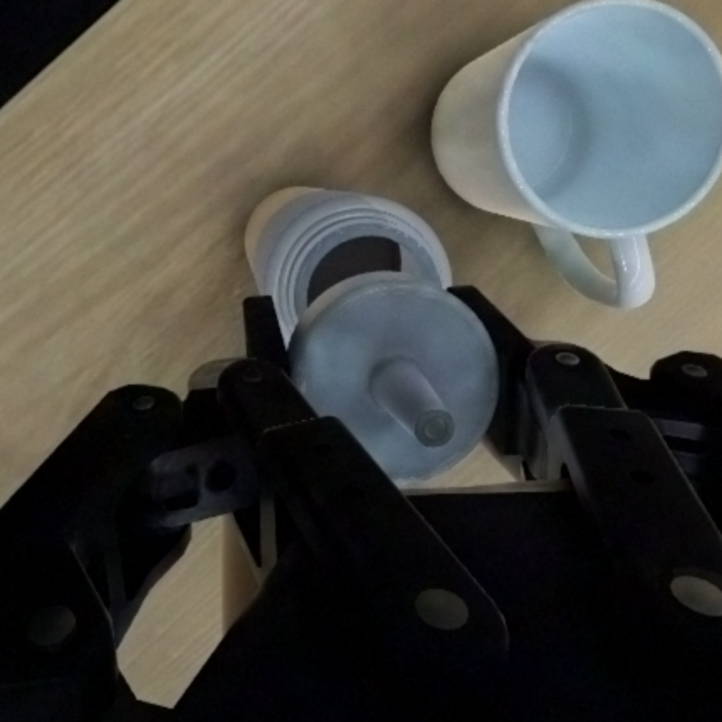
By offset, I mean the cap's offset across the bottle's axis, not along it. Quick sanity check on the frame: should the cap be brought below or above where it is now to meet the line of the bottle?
Above
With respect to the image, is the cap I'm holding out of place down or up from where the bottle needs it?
down
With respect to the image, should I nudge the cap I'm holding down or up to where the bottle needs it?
up
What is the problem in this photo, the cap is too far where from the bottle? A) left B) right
A
